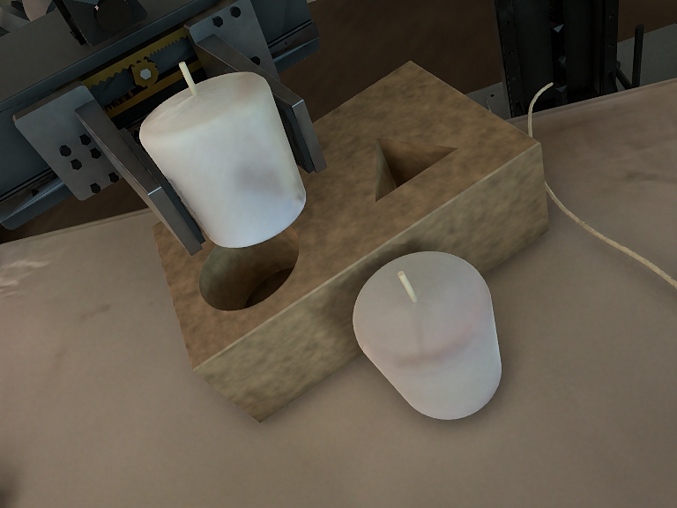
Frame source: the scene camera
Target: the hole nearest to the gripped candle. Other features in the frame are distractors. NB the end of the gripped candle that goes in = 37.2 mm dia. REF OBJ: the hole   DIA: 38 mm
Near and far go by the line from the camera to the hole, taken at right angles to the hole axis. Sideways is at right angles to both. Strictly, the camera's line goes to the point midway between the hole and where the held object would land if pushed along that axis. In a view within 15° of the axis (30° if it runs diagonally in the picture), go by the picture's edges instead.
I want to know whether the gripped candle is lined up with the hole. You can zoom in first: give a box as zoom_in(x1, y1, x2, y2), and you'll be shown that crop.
zoom_in(40, 0, 430, 390)
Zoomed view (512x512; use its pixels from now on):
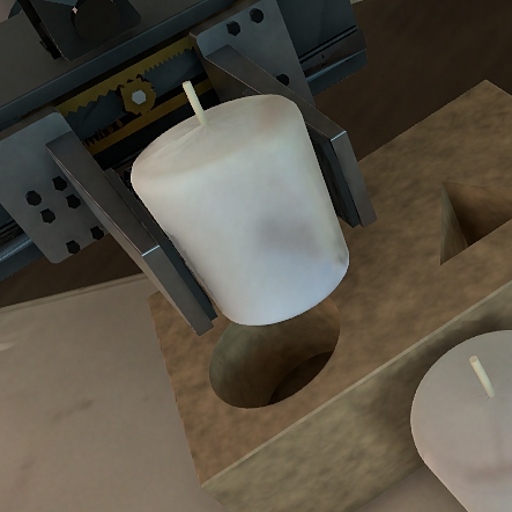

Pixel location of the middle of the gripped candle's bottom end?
(286, 282)

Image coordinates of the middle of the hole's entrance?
(273, 344)

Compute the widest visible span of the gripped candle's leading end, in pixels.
138

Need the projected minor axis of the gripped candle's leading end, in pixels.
69

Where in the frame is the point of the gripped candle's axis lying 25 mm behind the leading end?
(241, 194)

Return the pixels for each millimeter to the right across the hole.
3.9

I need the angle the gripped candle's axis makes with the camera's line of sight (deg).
60

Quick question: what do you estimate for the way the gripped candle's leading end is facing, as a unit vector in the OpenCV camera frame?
[0.31, 0.73, 0.61]

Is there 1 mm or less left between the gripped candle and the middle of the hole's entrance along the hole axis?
No

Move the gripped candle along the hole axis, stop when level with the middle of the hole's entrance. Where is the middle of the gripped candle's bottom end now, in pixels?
(313, 319)

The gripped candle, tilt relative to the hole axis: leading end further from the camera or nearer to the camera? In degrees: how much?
7° nearer

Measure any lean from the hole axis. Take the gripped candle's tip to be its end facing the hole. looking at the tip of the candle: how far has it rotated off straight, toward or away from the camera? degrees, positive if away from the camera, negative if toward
-7°

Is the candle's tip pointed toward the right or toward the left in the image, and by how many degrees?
Toward the left, 8°

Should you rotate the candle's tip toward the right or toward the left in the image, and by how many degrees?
Toward the right, 8°
